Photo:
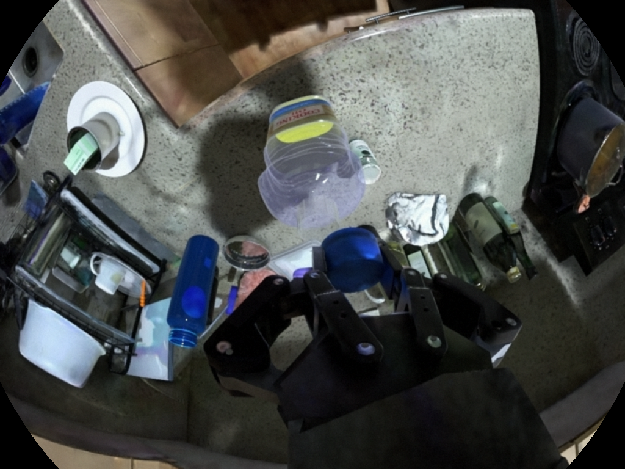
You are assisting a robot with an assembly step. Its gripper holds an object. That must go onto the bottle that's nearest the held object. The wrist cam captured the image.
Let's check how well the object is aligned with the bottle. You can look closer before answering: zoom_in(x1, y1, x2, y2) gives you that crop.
zoom_in(270, 140, 420, 290)
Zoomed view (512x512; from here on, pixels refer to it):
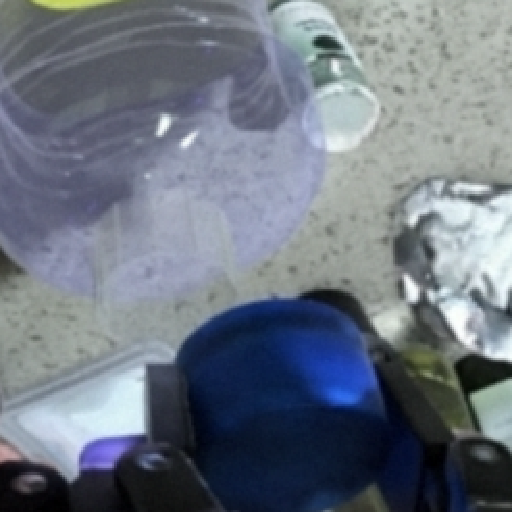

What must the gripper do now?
Shift the object 20.1 mm left and 6.6 mm away from the camera. Then guide it straight on.

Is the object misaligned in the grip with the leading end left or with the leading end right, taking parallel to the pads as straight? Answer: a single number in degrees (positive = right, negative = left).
-2

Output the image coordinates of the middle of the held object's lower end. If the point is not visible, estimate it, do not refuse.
[268, 364]

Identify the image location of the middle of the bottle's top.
[168, 305]

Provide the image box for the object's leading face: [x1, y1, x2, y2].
[170, 294, 364, 422]

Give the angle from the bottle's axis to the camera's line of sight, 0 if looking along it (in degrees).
47 degrees

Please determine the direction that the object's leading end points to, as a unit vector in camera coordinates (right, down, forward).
[-0.05, -0.73, 0.68]

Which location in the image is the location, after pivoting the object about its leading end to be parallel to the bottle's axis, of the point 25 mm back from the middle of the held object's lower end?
[289, 464]
